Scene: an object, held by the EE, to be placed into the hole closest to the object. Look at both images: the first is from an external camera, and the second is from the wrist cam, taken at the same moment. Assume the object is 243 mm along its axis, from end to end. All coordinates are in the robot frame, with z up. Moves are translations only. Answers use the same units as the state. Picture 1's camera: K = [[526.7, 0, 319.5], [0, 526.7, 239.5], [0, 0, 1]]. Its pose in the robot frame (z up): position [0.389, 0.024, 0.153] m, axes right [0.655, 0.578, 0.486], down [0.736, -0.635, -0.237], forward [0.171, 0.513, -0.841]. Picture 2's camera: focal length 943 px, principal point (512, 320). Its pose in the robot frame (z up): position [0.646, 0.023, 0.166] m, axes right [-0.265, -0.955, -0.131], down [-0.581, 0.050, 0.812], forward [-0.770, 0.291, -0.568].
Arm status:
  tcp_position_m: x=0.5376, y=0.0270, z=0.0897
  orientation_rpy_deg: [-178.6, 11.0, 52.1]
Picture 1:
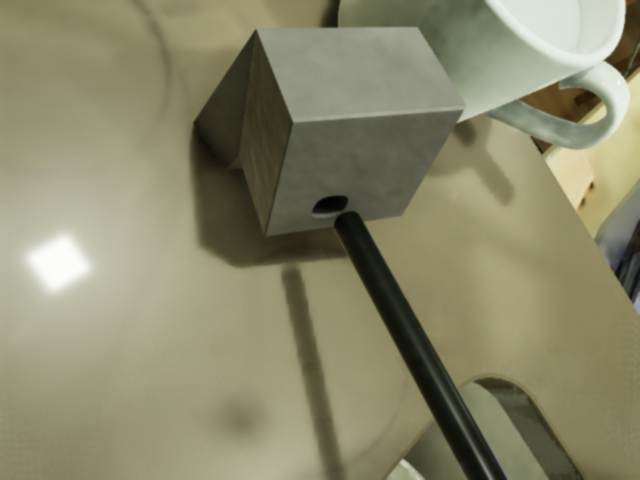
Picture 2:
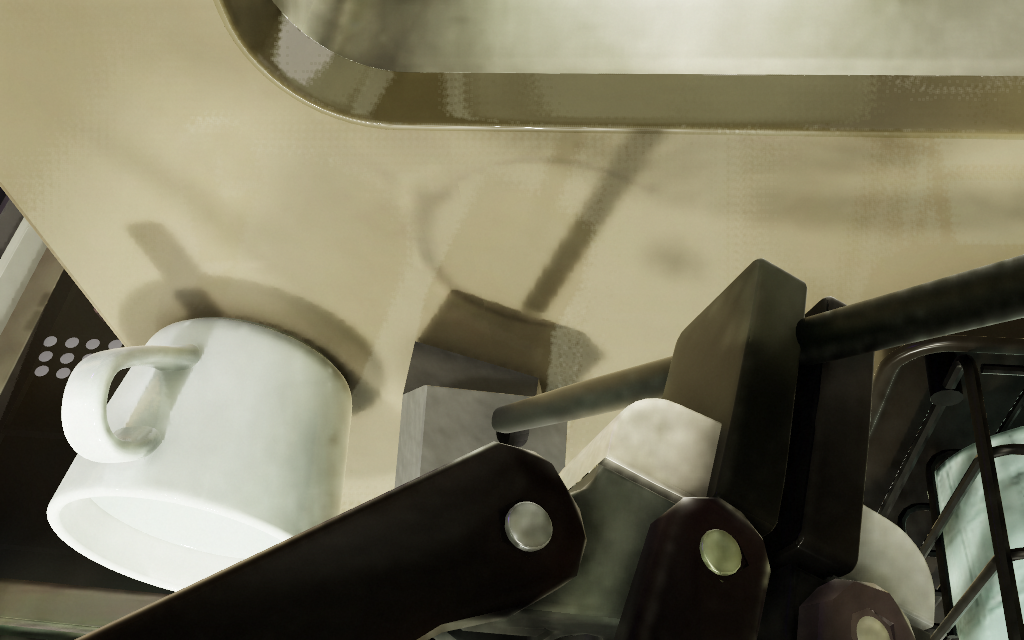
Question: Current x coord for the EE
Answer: 0.5376 m
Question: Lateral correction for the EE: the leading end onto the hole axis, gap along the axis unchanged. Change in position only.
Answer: x=-0.0032, y=-0.0032, z=0.0013
